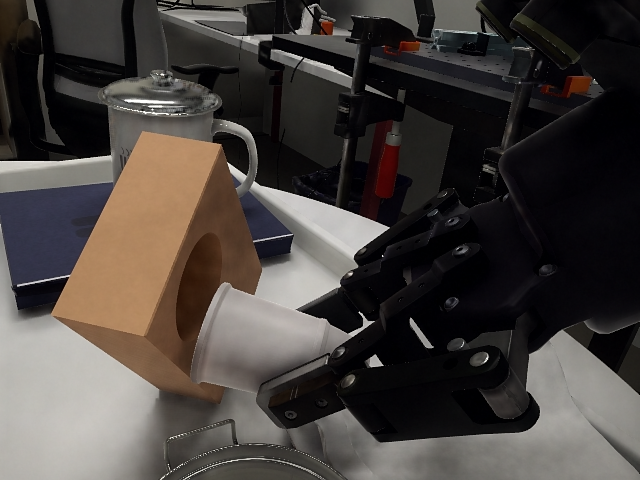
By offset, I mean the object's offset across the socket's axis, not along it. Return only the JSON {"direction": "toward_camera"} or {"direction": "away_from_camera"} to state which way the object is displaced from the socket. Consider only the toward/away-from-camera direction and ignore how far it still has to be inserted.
{"direction": "away_from_camera"}

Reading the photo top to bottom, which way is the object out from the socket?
Toward the bottom

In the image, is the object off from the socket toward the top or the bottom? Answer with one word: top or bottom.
bottom

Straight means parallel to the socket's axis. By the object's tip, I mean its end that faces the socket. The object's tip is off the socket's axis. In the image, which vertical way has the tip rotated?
Up

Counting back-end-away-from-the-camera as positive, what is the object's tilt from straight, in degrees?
9 degrees

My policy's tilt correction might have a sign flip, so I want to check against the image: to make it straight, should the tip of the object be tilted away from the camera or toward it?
The tip should be tilted away from the camera.
